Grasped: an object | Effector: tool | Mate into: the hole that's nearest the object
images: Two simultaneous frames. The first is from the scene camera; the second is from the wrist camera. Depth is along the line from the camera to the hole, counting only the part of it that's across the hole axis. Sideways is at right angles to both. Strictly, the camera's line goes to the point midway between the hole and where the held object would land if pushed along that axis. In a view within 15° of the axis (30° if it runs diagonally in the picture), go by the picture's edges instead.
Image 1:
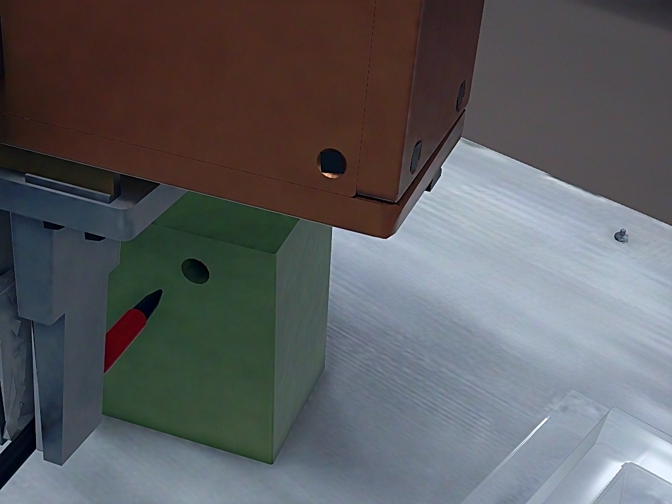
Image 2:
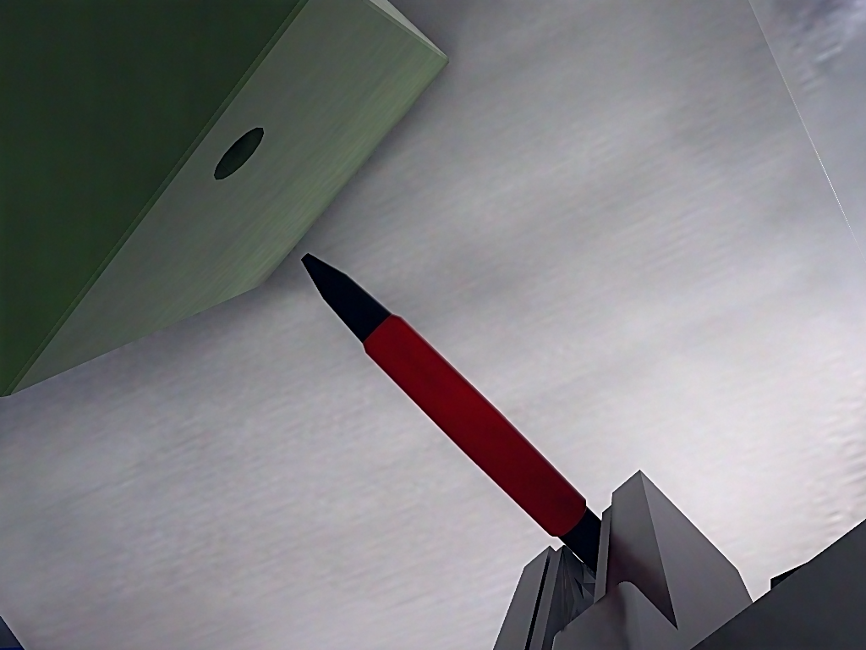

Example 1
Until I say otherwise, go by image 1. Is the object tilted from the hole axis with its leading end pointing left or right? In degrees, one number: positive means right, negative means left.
2.1
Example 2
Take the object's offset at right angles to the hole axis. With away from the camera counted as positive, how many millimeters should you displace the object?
0.8 mm
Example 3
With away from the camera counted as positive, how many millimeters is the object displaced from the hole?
-0.8 mm
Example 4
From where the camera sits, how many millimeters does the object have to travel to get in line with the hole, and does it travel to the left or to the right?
3.9 mm, to the right
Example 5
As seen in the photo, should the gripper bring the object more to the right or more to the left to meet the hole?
It should bring it more to the right.
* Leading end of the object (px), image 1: (160,291)
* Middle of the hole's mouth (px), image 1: (195,271)
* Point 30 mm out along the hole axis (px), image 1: (142,338)
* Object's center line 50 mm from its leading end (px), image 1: (51,413)
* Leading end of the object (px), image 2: (304,256)
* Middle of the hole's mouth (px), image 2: (239,153)
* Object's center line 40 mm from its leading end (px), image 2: (546,496)
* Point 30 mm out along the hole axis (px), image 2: (423,325)
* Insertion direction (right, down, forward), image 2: [-0.73, -0.68, -0.02]
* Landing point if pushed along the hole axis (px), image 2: (214,173)
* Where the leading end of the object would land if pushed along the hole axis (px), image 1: (184,260)
